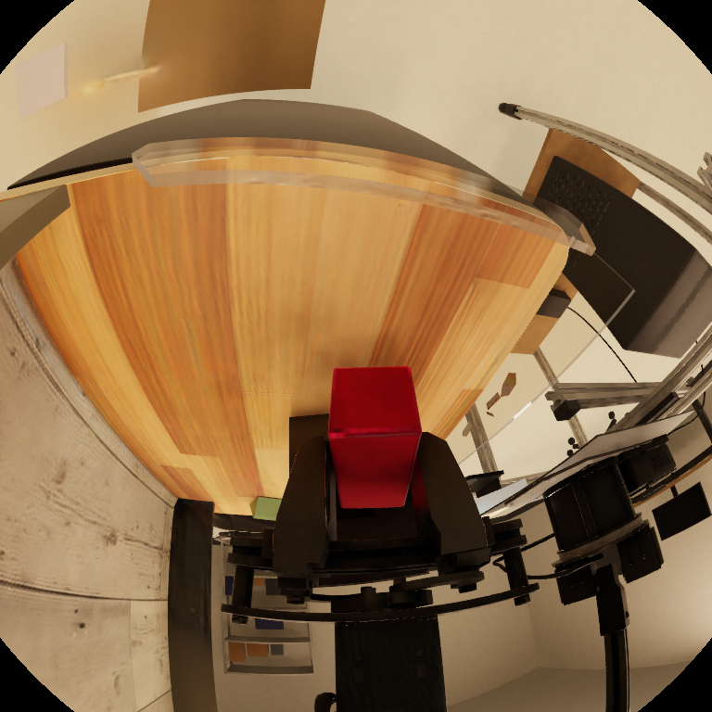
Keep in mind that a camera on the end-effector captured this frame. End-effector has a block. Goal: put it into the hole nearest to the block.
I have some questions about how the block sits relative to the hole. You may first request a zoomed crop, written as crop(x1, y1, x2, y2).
crop(280, 370, 480, 570)
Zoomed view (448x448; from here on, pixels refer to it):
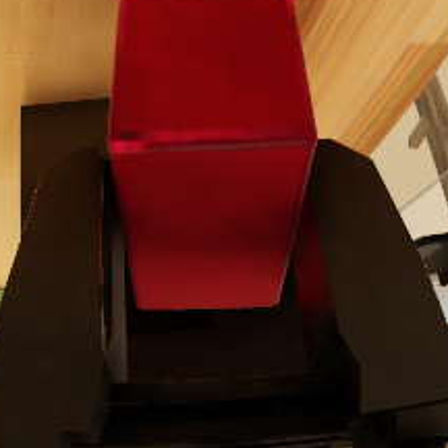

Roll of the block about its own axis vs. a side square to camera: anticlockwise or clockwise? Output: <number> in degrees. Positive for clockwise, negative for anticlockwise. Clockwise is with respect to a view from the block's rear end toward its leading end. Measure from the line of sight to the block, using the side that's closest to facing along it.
-3

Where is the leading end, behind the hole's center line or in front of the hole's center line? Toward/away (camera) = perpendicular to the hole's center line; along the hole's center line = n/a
behind

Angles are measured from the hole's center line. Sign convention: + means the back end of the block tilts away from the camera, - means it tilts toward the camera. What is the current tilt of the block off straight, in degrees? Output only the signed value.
+8

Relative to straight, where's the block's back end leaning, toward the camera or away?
It's leaning away from the camera.

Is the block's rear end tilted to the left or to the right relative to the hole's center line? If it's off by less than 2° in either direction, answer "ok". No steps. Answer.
ok

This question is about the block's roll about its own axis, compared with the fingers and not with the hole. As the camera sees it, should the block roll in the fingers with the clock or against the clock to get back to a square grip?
against the clock

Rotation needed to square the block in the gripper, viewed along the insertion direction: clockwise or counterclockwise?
Counterclockwise

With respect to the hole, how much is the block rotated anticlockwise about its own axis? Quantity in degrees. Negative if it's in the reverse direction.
-6

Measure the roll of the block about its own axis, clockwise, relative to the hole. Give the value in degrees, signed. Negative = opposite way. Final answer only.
6
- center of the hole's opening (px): (139, 264)
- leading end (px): (205, 245)
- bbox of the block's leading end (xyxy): [136, 183, 278, 312]
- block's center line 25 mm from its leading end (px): (207, 185)
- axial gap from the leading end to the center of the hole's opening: 5.1 mm
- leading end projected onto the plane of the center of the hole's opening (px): (205, 253)
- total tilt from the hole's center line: 8°
